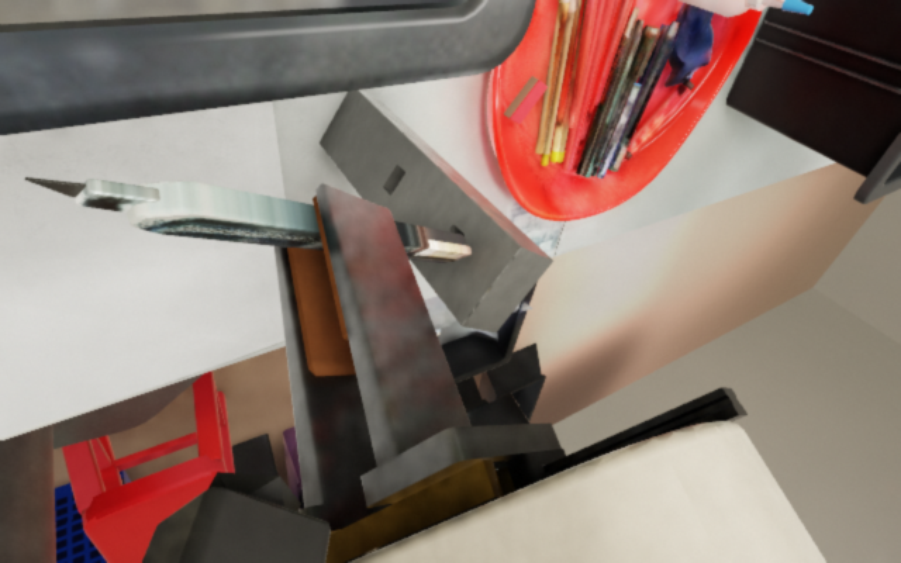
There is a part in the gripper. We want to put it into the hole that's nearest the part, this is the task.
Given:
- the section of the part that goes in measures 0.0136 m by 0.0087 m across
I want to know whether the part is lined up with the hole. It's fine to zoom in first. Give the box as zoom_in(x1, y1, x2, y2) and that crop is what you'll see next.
zoom_in(380, 170, 530, 320)
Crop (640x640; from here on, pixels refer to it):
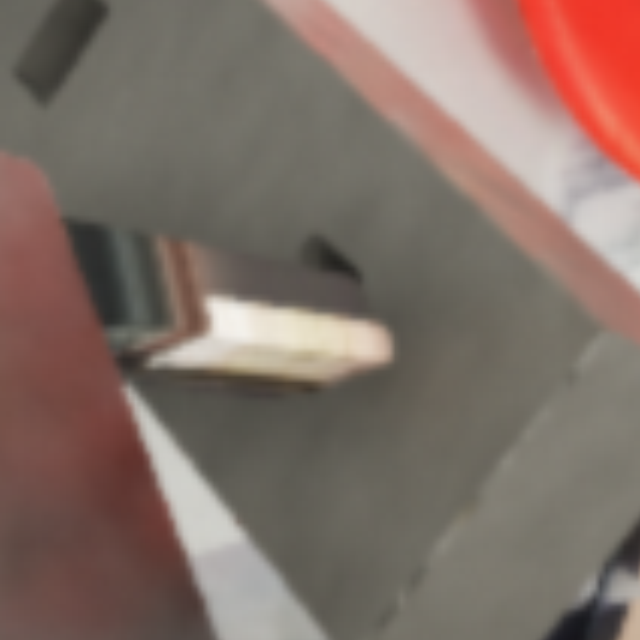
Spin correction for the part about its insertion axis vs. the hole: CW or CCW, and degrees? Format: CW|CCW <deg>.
CCW 33
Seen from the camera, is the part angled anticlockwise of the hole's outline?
No
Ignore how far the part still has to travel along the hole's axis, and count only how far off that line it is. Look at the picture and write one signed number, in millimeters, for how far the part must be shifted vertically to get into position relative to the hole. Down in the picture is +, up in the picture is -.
-2.2 mm
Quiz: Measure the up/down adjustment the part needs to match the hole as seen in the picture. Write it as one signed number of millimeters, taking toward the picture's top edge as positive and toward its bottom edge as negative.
+2.2 mm
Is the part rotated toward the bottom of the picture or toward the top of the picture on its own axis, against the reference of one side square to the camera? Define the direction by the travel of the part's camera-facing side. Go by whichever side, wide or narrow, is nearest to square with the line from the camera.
up
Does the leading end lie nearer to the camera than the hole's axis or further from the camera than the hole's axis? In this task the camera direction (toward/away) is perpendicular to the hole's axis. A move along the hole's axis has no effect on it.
nearer
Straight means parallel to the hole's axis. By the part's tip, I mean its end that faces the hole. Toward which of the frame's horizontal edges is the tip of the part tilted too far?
Toward the top edge
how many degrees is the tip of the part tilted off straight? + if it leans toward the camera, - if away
-8°
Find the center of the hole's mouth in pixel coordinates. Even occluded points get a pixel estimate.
(300, 308)
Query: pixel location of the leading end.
(334, 343)
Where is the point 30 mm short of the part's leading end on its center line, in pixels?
(139, 315)
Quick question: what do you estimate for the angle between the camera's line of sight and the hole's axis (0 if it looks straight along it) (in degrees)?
44°
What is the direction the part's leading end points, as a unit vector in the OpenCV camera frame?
[0.59, 0.03, 0.81]
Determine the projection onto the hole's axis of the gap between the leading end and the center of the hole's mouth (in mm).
2.2 mm
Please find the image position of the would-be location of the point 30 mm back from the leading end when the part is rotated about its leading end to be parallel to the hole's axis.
(118, 266)
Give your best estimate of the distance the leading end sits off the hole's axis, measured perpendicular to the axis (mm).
8.6 mm
